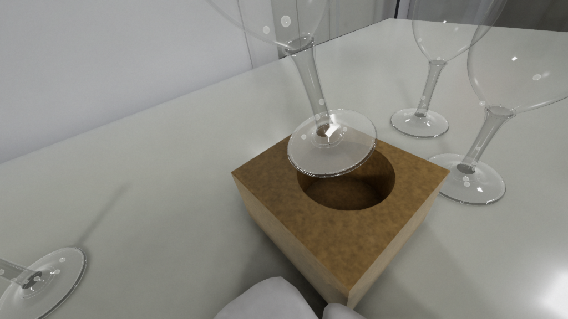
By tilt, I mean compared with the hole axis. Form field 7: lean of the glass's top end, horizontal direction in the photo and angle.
Left, 12°
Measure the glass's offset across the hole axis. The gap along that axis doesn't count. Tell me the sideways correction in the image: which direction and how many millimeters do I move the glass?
Right, 8.9 mm
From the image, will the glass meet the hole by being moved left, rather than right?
No
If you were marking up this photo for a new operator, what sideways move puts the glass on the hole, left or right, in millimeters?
Right, 8.9 mm
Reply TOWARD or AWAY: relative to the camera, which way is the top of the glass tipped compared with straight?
TOWARD
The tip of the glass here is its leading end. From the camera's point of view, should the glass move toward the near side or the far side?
Toward the near side.
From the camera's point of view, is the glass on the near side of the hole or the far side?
The far side.
